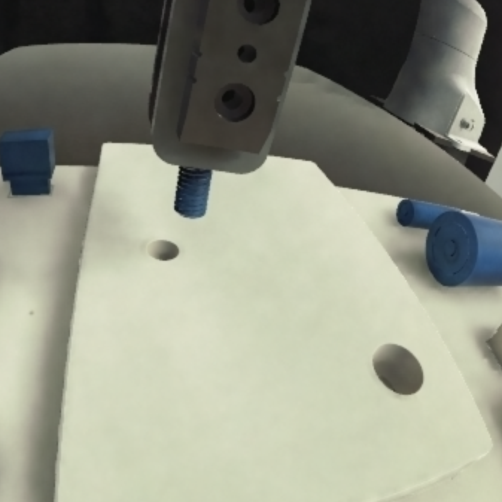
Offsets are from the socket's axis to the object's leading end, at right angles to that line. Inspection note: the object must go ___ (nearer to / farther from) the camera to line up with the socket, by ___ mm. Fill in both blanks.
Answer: Farther from, 5.6 mm
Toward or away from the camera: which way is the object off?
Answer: Toward the camera
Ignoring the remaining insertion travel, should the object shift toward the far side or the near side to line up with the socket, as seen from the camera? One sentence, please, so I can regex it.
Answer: It should shift toward the far side.
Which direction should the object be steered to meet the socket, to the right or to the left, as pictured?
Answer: It should be steered to the left.
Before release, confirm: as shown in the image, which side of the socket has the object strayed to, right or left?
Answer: Right
